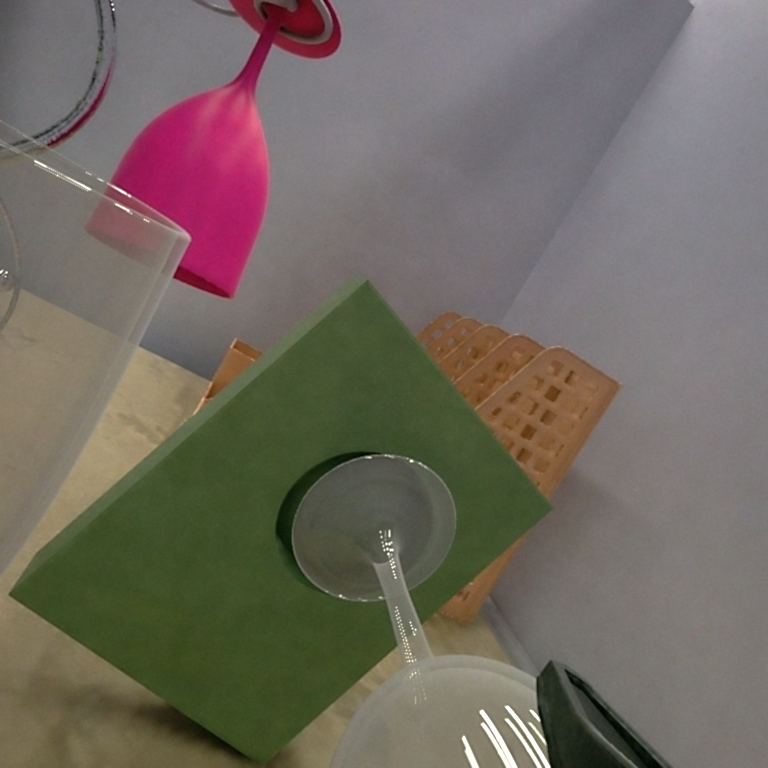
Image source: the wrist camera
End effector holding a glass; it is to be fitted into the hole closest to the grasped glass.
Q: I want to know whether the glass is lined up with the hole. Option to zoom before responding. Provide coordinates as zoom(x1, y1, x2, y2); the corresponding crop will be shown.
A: zoom(110, 318, 560, 768)
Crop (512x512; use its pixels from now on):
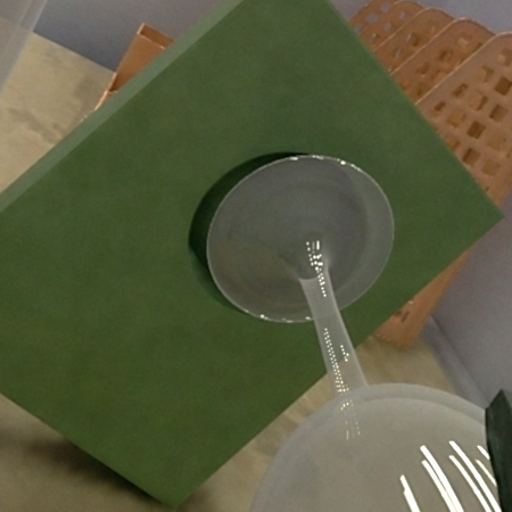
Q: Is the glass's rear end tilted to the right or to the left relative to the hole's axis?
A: Left
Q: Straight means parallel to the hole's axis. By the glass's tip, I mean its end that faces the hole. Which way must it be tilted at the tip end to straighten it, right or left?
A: left
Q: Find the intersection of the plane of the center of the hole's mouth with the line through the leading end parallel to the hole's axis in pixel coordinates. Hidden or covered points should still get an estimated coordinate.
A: x=294, y=222
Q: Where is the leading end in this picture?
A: x=302, y=240
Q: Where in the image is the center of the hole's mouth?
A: x=280, y=237
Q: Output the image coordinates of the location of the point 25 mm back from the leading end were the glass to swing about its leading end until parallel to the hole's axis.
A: x=318, y=277
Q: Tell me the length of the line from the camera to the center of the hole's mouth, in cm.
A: 25.1 cm
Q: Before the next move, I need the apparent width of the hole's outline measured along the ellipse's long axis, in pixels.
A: 184 px
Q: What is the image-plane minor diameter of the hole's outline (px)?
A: 159 px
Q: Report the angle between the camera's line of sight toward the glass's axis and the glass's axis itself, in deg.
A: 35 degrees
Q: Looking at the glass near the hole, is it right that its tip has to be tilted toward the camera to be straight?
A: No
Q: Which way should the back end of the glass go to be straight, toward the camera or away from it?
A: Toward the camera, by 2°.
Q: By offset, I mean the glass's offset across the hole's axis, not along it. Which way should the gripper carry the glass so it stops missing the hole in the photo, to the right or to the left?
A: It should carry it to the left.
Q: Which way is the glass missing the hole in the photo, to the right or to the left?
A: It's missing it to the right.
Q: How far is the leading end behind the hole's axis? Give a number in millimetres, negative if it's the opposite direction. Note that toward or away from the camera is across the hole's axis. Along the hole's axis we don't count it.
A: -3.5
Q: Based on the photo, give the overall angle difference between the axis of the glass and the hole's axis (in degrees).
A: 4 degrees
